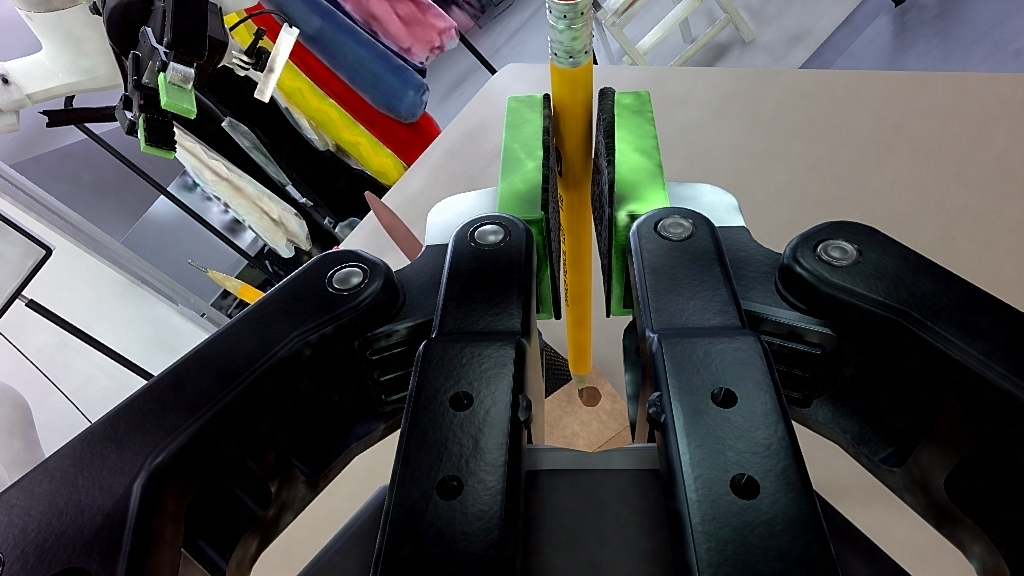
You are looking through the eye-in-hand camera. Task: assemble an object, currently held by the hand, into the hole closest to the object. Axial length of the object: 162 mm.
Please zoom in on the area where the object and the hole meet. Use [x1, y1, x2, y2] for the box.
[530, 340, 630, 440]
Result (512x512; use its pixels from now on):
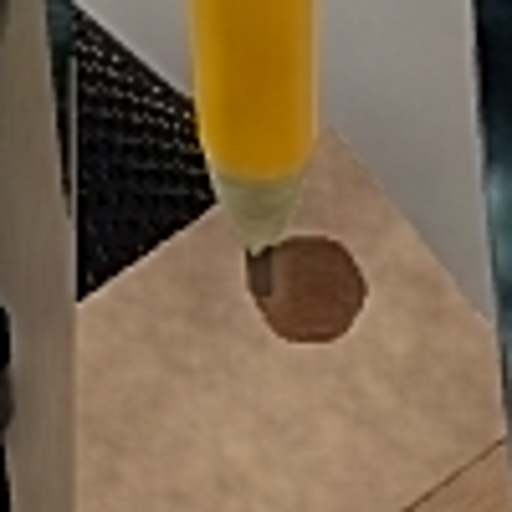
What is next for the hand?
Tilt the object's back end 8.8 deg toward the bottom of the picture, pivoting on its leading end. Shift the object 3.4 mm to the right and 1.6 mm toward the top of the picture. Then guide it straight in.
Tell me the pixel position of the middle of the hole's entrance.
(309, 289)
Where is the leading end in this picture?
(261, 292)
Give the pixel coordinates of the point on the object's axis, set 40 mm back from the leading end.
(254, 27)
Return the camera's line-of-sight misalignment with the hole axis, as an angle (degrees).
14.5 deg
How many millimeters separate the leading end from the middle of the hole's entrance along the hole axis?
Can't tell exactly from nearly end-on: roughly 0 to 24 mm. A look from the side would settle it.
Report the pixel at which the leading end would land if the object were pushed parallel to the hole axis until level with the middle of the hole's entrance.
(263, 311)
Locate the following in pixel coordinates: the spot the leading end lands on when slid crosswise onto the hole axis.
(308, 269)
